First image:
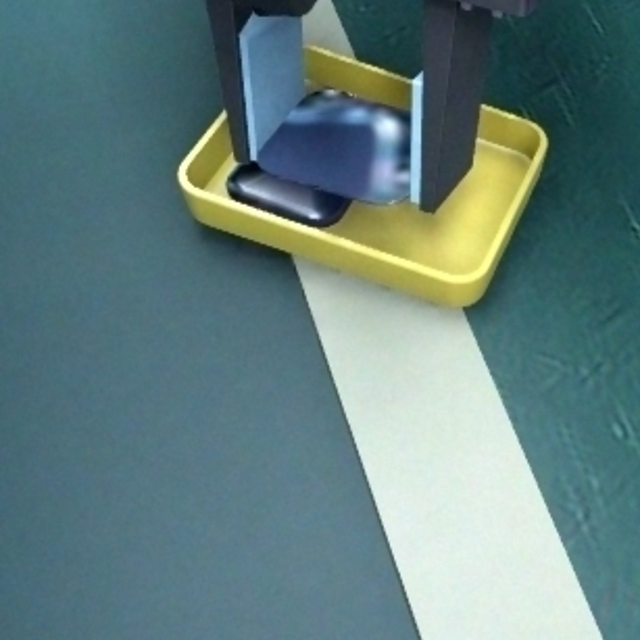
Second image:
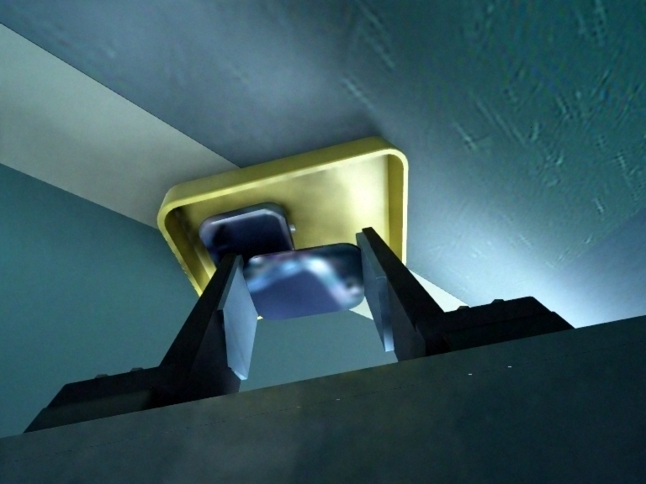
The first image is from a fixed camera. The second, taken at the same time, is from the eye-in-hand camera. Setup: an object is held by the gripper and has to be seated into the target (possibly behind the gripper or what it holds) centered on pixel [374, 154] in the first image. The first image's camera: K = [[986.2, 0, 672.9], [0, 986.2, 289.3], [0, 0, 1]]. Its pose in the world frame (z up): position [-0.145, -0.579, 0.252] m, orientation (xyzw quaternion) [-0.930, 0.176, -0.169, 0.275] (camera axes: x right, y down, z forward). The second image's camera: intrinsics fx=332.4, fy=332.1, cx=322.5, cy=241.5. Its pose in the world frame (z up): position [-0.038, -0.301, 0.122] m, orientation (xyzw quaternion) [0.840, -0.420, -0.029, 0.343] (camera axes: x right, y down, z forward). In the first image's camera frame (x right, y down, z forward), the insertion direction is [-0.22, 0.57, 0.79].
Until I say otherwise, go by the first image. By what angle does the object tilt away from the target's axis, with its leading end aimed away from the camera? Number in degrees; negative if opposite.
-4

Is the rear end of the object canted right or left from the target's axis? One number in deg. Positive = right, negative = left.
-7

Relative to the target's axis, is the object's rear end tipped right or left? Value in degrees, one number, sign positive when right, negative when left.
-7

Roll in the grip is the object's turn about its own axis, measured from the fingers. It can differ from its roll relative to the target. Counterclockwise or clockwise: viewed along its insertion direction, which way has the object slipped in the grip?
It has slipped clockwise in the grip.

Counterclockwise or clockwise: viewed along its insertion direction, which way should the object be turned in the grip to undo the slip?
It should be turned counterclockwise in the grip.

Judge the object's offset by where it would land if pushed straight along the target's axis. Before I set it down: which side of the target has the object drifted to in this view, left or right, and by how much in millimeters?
Left, 5.4 millimeters

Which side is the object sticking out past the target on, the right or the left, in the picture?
left

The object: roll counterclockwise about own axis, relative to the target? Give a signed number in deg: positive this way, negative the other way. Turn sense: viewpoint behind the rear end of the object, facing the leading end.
-2

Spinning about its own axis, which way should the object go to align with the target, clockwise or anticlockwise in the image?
It should go anticlockwise.

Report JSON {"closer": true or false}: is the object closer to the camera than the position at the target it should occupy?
{"closer": true}
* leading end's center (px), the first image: (355, 149)
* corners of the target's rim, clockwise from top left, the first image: (286, 41), (547, 131), (473, 283), (174, 181)
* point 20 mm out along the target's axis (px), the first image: (372, 107)
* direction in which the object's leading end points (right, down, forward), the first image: [-0.09, 0.62, 0.78]
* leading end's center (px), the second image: (306, 282)
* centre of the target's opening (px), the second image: (301, 249)
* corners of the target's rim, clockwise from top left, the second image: (155, 211), (403, 148), (402, 275), (222, 327)
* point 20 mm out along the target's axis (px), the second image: (312, 282)
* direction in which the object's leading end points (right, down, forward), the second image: [-0.11, -0.62, 0.77]
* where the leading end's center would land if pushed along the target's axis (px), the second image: (302, 265)
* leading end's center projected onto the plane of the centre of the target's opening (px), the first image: (356, 172)

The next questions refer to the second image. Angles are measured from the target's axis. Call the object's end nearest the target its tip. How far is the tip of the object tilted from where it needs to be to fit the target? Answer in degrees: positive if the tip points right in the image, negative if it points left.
+8°

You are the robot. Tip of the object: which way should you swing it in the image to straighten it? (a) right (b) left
b
